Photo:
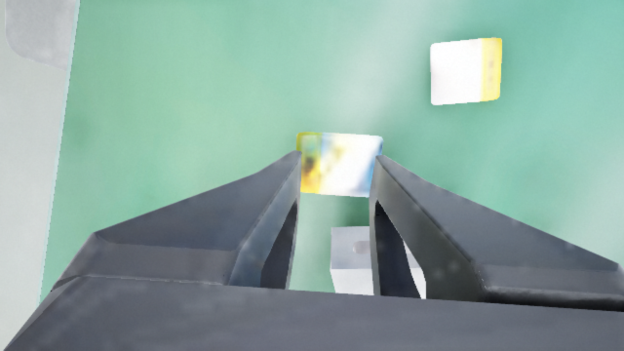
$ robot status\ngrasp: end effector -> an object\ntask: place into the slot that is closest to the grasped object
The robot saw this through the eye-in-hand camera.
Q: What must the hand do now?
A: Swing the object's tail end 10° left and 11° towards the camera, pivoting on its leading end. Move the object 1.59 cm right and 0.18 cm towards the camera. Then slide it straight in.
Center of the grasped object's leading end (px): [334, 193]
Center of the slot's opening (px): [388, 246]
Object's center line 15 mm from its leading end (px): [338, 154]
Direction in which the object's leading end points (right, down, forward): [-0.03, 0.75, 0.66]
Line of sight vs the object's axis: 47°
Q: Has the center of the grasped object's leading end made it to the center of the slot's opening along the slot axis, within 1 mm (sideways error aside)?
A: No
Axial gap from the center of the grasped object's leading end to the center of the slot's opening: 3.37 cm
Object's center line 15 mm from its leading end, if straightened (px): [328, 162]
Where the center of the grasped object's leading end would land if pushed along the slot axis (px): [344, 245]
